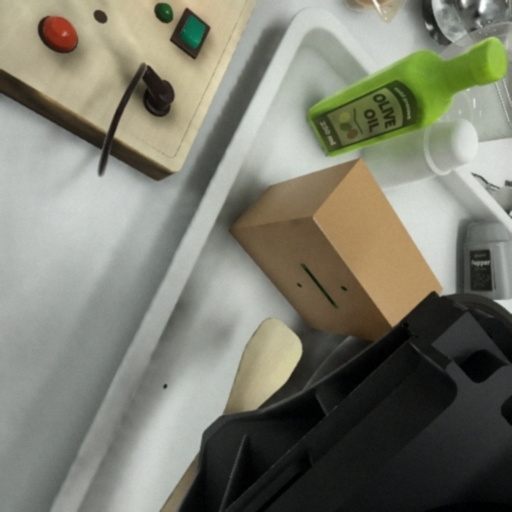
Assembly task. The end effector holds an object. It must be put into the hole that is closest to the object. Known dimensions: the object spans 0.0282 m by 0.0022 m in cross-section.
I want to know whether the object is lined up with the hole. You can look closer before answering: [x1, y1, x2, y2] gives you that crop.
[130, 200, 390, 460]
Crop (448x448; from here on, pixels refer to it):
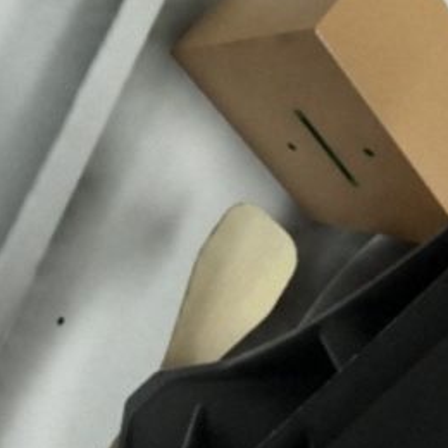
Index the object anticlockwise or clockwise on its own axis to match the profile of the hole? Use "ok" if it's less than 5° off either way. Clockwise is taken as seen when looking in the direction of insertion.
Clockwise
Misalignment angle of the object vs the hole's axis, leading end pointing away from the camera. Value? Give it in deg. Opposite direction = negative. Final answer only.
+6
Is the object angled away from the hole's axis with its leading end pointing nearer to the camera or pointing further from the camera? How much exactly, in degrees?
Further, 6°
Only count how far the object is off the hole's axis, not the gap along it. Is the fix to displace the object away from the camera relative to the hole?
Yes
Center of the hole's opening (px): [327, 149]
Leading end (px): [273, 220]
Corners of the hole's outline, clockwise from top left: [299, 117], [305, 117], [354, 180], [348, 179]
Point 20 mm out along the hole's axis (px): [293, 196]
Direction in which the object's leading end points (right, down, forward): [0.54, -0.69, 0.49]
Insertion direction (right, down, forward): [0.60, -0.70, 0.39]
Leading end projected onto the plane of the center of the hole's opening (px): [328, 146]
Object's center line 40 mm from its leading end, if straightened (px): [191, 331]
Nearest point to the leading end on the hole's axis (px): [272, 223]
